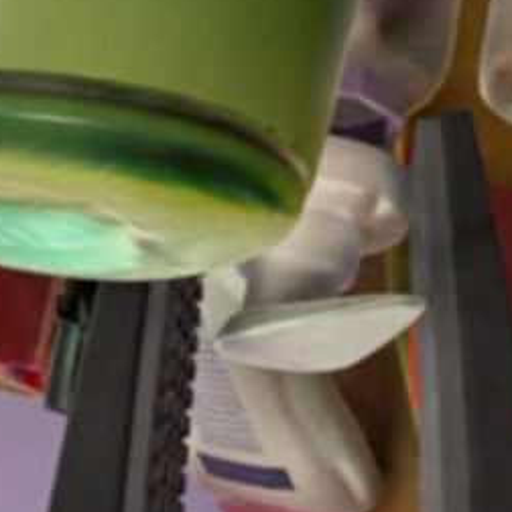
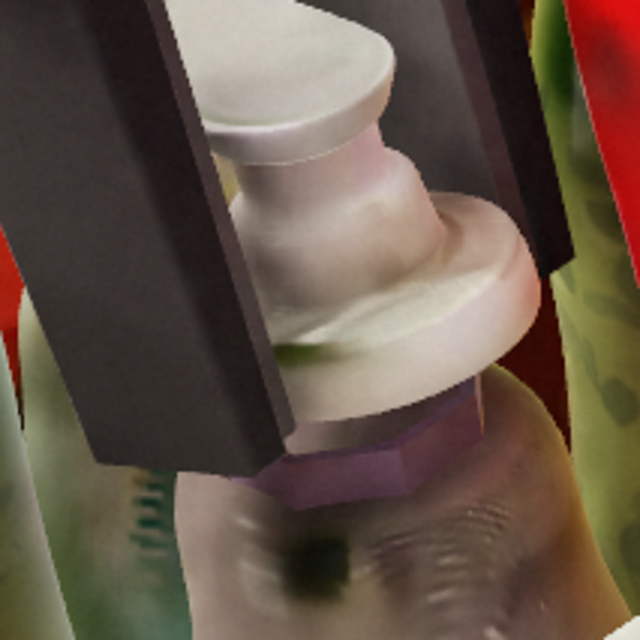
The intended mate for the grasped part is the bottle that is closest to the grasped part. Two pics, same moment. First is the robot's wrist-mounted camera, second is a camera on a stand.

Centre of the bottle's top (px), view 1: (317, 125)
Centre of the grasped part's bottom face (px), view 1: (313, 179)
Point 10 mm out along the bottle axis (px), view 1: (311, 188)
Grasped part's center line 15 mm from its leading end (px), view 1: (304, 270)
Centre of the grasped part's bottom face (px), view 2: (378, 339)
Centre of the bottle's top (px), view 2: (341, 382)
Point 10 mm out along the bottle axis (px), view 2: (323, 292)
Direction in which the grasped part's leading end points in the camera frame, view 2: [0.24, 0.84, 0.49]
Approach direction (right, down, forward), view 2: [0.13, 0.80, 0.58]
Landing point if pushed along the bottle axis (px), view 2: (389, 399)
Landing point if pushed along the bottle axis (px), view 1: (317, 140)
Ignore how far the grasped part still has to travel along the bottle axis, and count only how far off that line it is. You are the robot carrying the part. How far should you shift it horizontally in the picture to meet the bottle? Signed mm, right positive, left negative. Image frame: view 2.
-4.0 mm
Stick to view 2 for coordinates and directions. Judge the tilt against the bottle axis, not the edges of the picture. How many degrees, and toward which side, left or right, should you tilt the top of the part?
6 degrees, right
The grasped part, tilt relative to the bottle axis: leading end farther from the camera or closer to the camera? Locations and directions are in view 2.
Closer
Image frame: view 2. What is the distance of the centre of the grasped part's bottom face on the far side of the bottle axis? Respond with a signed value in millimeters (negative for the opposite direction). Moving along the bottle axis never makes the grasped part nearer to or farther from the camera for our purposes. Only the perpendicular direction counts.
-4.4
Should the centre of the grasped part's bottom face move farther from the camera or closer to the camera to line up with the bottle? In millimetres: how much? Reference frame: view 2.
4.4 mm farther
